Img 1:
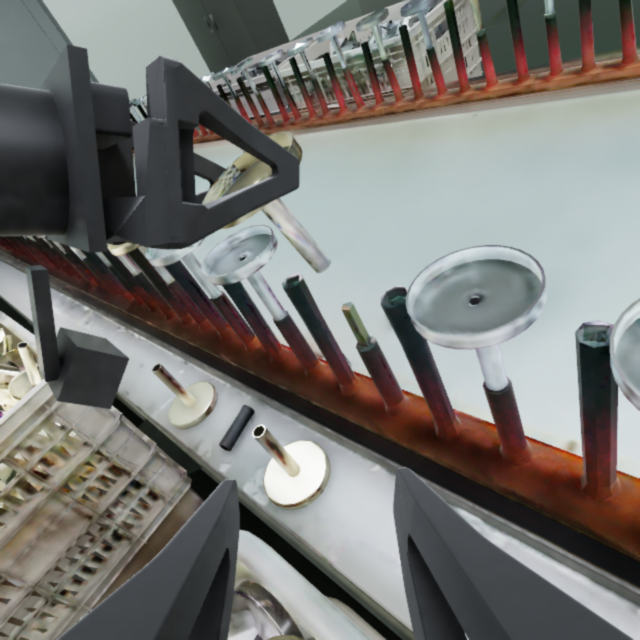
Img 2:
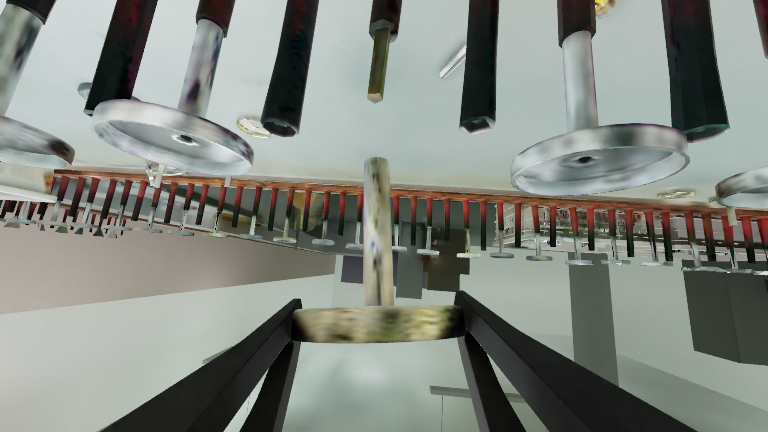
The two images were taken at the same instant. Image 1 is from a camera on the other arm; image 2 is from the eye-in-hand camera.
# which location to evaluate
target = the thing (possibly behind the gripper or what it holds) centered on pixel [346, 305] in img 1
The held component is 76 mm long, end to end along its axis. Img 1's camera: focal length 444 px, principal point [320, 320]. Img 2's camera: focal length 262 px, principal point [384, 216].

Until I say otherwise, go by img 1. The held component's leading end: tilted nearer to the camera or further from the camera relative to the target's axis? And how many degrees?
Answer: 1° further

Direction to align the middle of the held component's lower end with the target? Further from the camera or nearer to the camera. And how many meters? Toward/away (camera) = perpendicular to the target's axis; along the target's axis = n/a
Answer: 0.0031 m nearer

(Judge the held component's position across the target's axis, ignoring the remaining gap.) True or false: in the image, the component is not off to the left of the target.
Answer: False

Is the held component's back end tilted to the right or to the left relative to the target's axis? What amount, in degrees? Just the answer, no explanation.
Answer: 11° left

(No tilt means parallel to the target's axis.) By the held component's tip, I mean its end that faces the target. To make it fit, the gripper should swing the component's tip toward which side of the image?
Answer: Left
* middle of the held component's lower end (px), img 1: [323, 265]
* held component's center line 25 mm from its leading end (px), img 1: [300, 238]
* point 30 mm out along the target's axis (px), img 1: [329, 272]
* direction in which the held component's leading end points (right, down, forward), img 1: [0.56, 0.58, 0.59]
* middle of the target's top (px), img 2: [375, 98]
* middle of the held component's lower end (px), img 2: [376, 163]
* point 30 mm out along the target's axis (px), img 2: [370, 153]
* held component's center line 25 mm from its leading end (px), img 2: [377, 211]
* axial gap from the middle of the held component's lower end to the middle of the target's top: 0.0350 m
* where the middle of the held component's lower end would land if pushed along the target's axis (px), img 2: [381, 99]
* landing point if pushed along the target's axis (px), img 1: [343, 304]

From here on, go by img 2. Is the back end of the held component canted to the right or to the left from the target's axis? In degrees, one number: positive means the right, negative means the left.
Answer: 5

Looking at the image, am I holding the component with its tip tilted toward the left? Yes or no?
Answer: Yes
